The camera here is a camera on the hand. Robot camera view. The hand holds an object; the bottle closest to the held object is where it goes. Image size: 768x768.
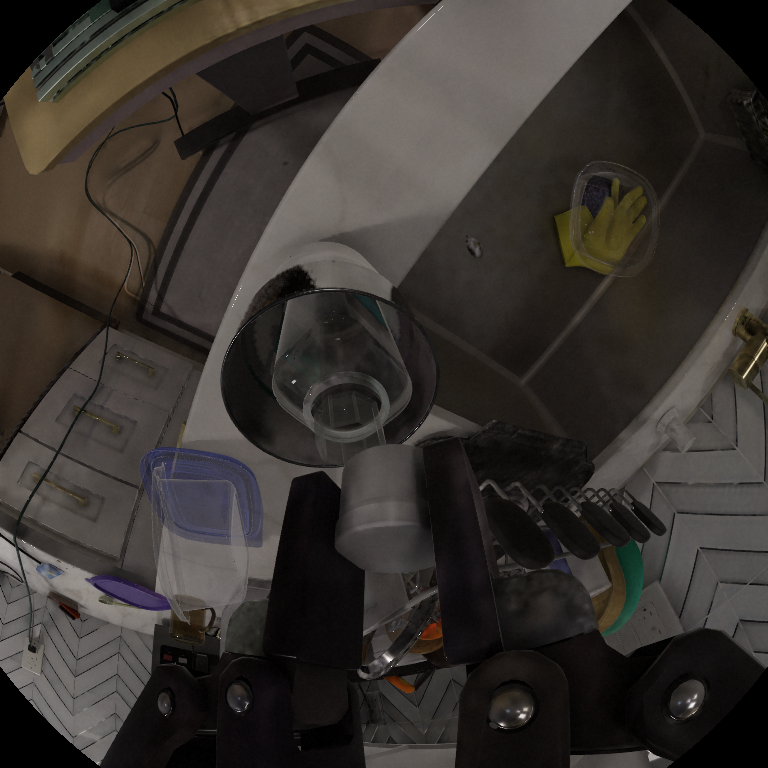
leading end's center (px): (393,477)
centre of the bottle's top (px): (351,445)
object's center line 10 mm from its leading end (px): (394,515)
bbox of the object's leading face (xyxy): [342, 442, 444, 505]
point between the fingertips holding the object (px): (386,482)
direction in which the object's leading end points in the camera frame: [0.00, -0.59, 0.81]
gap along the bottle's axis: 11.8 mm
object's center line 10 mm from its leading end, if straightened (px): (402,514)
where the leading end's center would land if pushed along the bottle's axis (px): (384,440)

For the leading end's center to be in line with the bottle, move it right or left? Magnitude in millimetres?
left, 8.2 mm

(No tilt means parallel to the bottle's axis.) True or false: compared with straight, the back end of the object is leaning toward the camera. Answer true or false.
true

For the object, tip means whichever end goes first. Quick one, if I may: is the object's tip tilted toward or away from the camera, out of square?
Away
